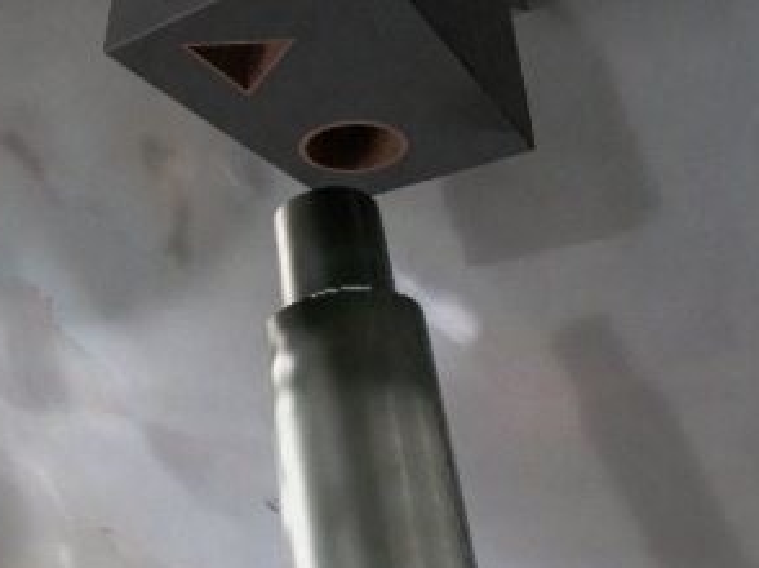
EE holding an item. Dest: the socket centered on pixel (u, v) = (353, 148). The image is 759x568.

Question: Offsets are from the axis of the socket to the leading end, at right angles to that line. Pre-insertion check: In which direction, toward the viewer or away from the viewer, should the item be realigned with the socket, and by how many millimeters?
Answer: Away from the viewer, 12.3 mm
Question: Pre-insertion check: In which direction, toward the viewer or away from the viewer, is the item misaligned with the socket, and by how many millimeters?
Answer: Toward the viewer, 12.3 mm
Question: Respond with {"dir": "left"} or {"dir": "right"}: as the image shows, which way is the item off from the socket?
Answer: {"dir": "left"}
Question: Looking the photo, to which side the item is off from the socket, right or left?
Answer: Left
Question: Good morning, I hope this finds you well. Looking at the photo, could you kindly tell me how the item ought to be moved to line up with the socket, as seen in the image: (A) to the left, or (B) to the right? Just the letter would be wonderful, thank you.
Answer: B
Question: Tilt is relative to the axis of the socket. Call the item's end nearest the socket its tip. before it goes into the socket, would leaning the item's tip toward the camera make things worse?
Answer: no
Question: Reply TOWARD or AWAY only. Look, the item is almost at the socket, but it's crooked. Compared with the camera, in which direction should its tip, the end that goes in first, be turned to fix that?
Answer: TOWARD
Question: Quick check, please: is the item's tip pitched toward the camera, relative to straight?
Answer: No
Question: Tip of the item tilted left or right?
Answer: Left
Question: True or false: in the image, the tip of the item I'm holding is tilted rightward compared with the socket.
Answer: False
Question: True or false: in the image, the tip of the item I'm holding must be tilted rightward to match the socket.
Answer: True
